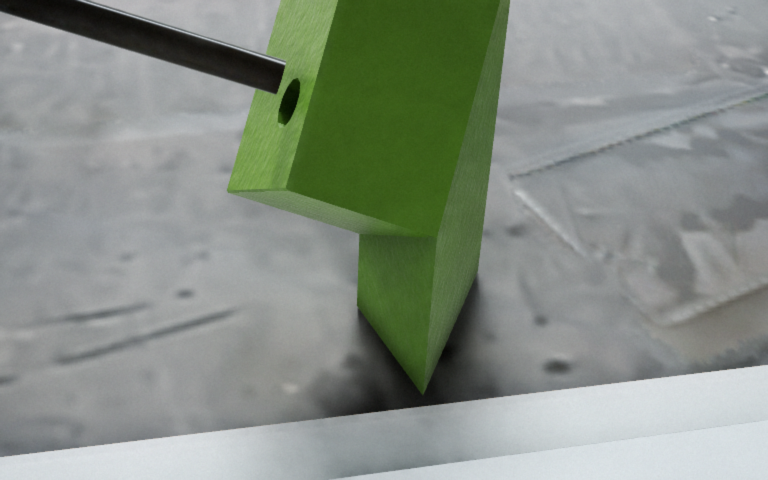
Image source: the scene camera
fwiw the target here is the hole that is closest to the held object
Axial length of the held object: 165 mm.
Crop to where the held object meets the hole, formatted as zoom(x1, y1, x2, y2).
zoom(160, 0, 390, 230)
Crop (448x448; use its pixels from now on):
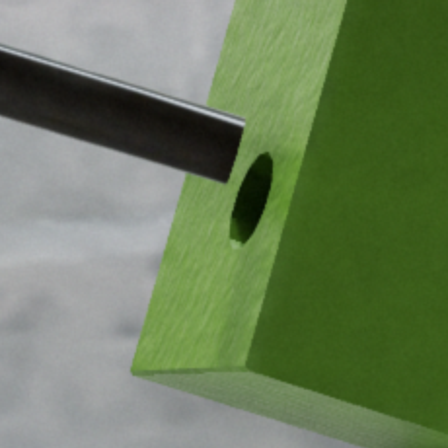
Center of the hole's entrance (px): (250, 200)
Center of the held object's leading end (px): (235, 151)
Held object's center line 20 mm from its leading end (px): (37, 91)
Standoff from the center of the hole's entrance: 3.5 mm
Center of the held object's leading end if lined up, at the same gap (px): (218, 189)
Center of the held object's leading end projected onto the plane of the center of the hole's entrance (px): (267, 163)

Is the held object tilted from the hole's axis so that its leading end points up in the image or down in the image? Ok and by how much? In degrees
Up, 3°

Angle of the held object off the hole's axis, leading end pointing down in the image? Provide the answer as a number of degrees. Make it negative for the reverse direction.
-3

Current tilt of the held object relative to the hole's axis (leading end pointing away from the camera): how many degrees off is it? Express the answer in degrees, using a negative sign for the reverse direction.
-13

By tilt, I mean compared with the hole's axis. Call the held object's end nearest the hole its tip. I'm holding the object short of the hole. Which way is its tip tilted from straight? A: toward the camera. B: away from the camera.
A

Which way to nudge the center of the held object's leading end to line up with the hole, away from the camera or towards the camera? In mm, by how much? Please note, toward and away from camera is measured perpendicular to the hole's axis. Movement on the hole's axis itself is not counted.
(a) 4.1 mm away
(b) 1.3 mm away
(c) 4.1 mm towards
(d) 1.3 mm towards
b
